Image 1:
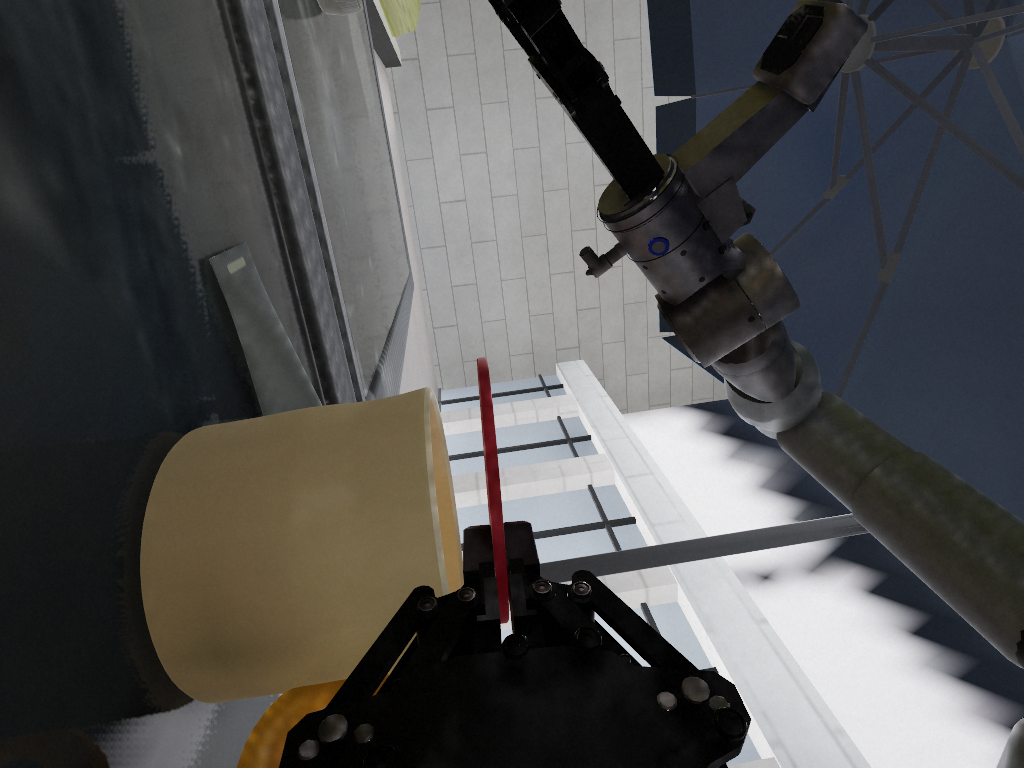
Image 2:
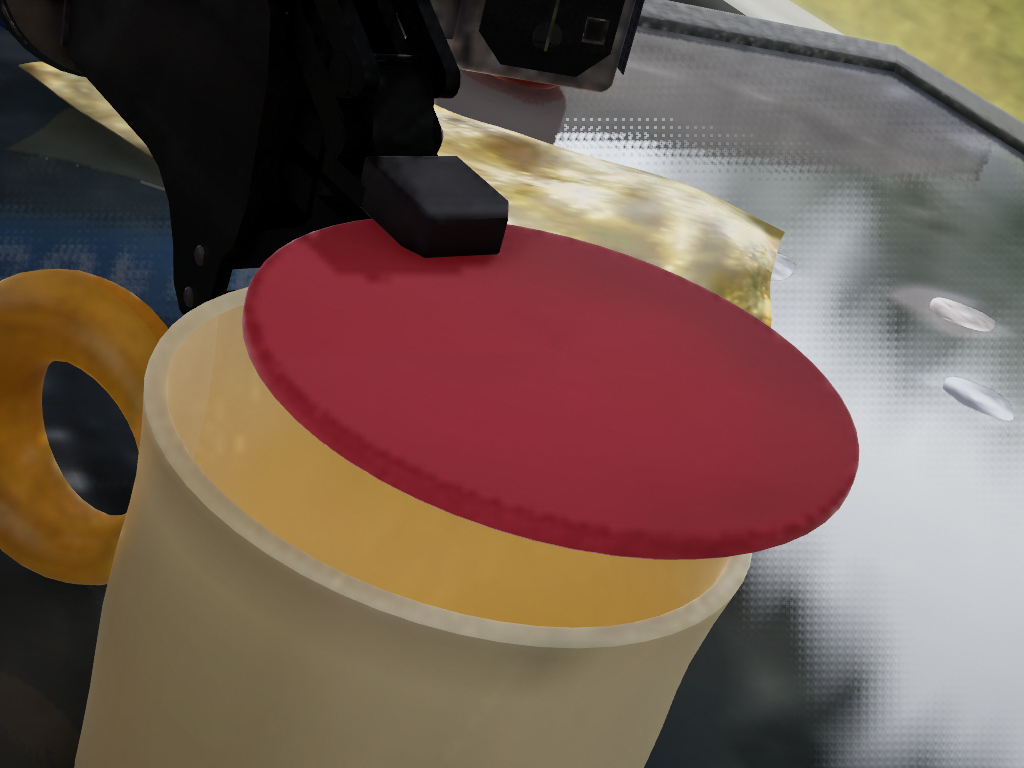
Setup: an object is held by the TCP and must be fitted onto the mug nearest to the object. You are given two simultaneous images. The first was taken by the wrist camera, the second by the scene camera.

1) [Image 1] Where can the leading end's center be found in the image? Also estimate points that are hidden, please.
(487,485)
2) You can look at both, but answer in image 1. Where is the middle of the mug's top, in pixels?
(450,520)
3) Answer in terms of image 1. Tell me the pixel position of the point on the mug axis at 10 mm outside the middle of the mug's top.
(479,515)
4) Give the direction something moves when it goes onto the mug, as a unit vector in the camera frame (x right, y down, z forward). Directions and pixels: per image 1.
[-0.99, 0.14, -0.07]
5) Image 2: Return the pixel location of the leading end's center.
(553,371)
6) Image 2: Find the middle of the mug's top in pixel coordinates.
(462,429)
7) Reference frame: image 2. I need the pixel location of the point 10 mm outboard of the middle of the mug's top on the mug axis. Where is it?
(482,372)
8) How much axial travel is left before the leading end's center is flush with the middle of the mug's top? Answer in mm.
13.9 mm
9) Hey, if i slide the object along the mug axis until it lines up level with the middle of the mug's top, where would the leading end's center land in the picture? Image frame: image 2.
(523,450)
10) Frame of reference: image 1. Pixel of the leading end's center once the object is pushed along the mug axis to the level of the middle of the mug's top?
(447,491)
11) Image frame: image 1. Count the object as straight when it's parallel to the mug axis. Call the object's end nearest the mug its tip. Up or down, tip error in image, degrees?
Up 3°
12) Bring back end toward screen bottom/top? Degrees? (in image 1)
Toward screen top, 3°
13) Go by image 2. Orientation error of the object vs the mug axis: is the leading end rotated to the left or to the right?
Right
